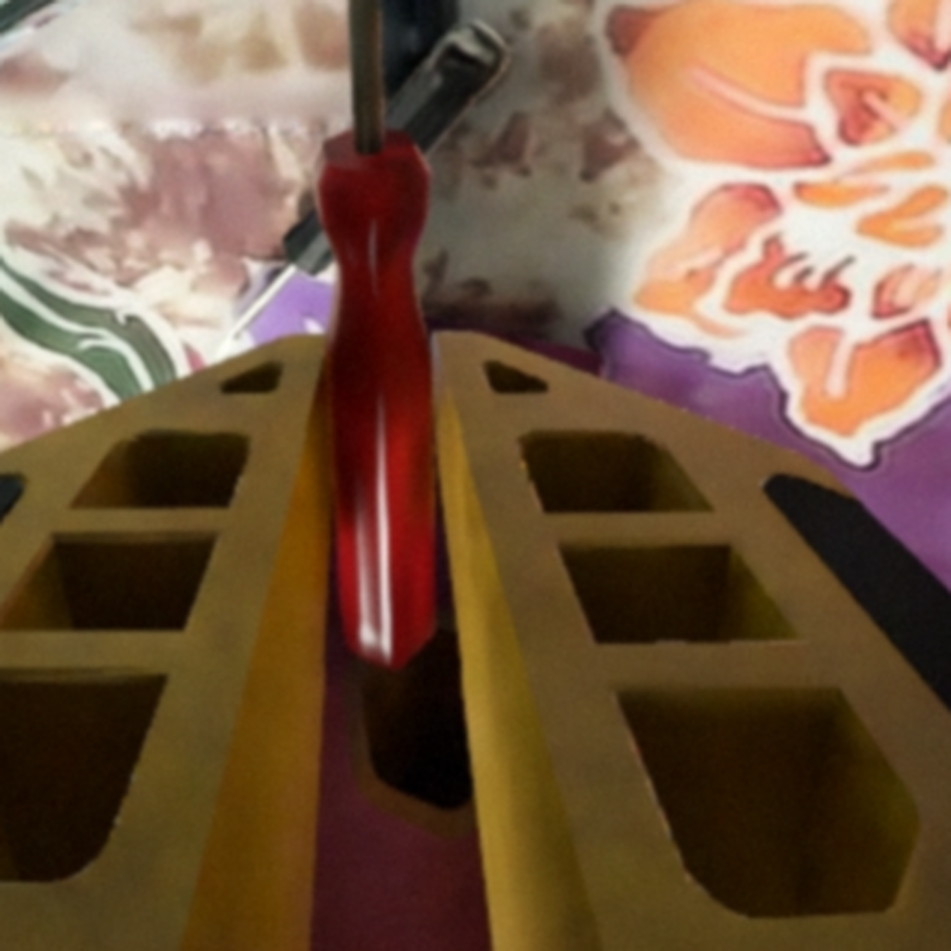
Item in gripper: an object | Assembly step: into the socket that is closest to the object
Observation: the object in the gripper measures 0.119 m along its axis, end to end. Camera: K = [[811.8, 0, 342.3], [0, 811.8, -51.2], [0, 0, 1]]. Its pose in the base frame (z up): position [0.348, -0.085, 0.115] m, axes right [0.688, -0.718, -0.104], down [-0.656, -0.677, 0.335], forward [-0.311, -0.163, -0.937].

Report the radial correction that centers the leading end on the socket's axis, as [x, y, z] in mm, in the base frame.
[3.5, -3.1, 2.7]

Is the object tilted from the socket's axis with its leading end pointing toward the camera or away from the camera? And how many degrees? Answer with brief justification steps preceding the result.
Leading end at [388, 633]
50 mm back along its center line: [371, 225]
If it were straight, that would be at [358, 259]
The difference has a component of 35.6 px away from the camera
At about 7.32 px/mm, that's 35.6 / 7.32 = 4.9 mm
Its tail end leans asin(4.9 / 50) = 6° that way, so its leading end points toward the camera
=> 6 degrees toward

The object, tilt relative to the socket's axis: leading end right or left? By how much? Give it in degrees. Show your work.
Leading end at [388, 633]
50 mm back along its center line: [371, 225]
If it were straight, that would be at [358, 259]
The difference has a component of 13.9 px right
At about 10.92 px/mm, that's 13.9 / 10.92 = 1.3 mm
Its tail end leans asin(1.3 / 50) = 1° that way, so its leading end points left
=> 1 degree left

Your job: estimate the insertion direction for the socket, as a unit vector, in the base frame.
[-0.67, -0.74, 0.00]

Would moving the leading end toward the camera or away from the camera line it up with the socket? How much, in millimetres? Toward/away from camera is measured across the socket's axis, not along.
3.1 mm toward

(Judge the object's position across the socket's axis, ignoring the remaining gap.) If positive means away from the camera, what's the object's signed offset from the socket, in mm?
+3.1 mm

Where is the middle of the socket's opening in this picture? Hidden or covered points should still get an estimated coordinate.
[433, 707]

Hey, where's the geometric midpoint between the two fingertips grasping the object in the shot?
[378, 371]

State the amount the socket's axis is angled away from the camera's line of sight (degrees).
28

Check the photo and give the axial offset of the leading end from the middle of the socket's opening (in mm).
7.0

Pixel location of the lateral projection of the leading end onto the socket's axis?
[431, 665]

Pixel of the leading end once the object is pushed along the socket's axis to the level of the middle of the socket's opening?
[391, 675]

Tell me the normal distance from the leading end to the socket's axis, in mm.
5.4
